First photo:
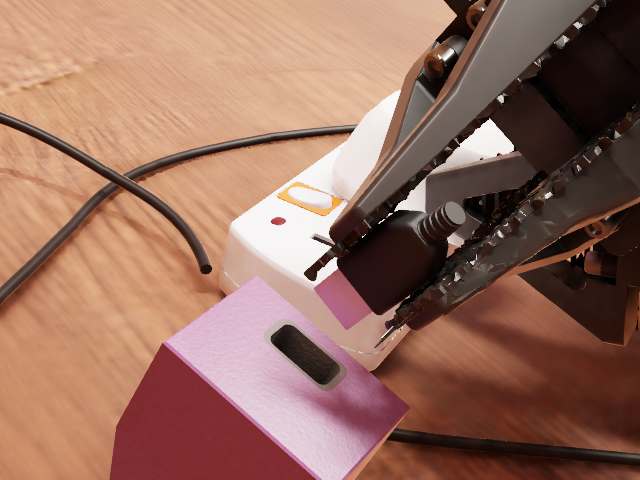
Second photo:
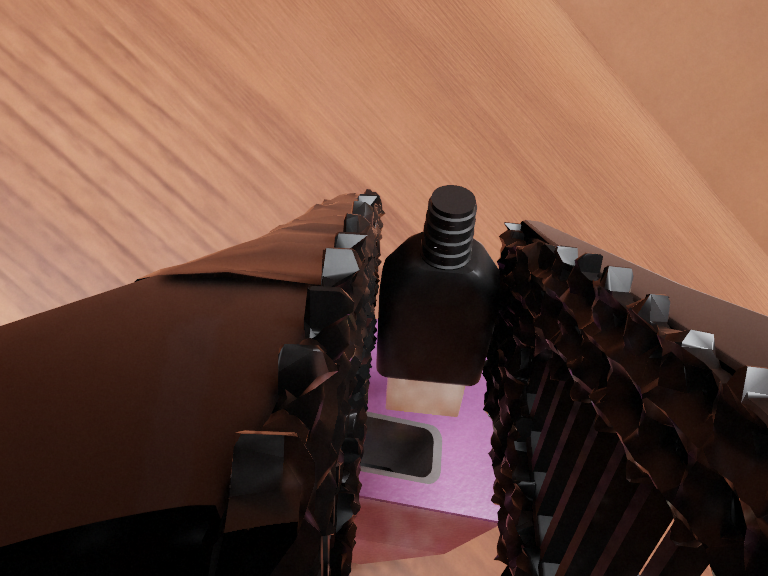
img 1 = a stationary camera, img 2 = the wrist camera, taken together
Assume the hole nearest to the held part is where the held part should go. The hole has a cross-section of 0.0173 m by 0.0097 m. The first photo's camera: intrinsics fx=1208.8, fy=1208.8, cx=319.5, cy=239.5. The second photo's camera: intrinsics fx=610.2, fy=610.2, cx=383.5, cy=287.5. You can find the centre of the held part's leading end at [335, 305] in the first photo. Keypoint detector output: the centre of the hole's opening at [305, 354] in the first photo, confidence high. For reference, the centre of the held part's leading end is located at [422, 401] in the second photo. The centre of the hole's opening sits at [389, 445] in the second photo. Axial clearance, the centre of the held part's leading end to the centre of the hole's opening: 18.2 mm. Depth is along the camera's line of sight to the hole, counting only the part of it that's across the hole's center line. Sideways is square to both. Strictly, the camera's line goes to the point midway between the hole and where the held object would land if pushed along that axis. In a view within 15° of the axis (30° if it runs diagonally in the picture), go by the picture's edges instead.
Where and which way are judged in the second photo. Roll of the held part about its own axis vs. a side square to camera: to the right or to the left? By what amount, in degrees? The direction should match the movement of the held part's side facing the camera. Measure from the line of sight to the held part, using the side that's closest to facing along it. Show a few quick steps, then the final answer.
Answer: Across its leading end, its midline runs from [386, 397] to [458, 405]
Square to the camera, that would run from [386, 395] to [458, 407]
So it's rolled about 4° to the right
Answer: 4° right

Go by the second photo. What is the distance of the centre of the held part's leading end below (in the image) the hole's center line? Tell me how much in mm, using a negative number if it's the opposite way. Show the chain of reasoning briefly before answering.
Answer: Leading end at [422, 401], hole at [389, 445]
Gap along the axis ≈ 18.2 mm
Pushed straight in, it lands at [391, 438]
Its miss has a component of 7.6 px toward the top of the picture
Scale that way ≈ 5.15 px/mm
Offset = 7.6 / 5.15 = 1.5 mm
Answer: -1.5

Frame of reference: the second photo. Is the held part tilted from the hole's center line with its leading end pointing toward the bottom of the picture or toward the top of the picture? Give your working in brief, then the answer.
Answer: Leading end at [422, 401]
30 mm back along its center line: [441, 278]
If it were straight, that would be at [498, 310]
The difference has a component of 28.4 px toward the top of the picture
At about 6.61 px/mm, that's 28.4 / 6.61 = 4.3 mm
Its rear end leans asin(4.3 / 30) = 8° that way, so its leading end points toward the bottom of the picture
Answer: Down

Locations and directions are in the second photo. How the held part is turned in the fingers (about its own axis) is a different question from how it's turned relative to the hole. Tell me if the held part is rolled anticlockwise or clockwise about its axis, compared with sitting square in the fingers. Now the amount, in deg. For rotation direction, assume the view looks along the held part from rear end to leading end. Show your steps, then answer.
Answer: Across its leading end, its midline runs from [386, 397] to [458, 405]
Square in the fingers, that would run from [386, 398] to [458, 404]
So it's rolled about 2° clockwise
Answer: 2° clockwise

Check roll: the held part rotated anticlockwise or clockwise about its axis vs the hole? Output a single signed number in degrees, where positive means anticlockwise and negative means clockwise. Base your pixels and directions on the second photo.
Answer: -1

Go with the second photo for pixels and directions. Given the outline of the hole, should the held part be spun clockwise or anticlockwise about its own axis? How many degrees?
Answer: 1° anticlockwise
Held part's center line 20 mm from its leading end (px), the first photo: [387, 265]
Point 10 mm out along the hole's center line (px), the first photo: [324, 326]
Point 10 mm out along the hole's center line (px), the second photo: [405, 427]
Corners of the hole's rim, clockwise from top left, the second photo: [348, 412], [434, 430], [431, 479], [341, 462]
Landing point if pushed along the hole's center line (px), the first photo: [301, 356]

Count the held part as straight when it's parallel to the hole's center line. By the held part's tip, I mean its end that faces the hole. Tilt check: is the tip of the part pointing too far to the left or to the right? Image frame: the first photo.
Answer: left

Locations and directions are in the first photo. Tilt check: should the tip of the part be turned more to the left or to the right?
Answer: right
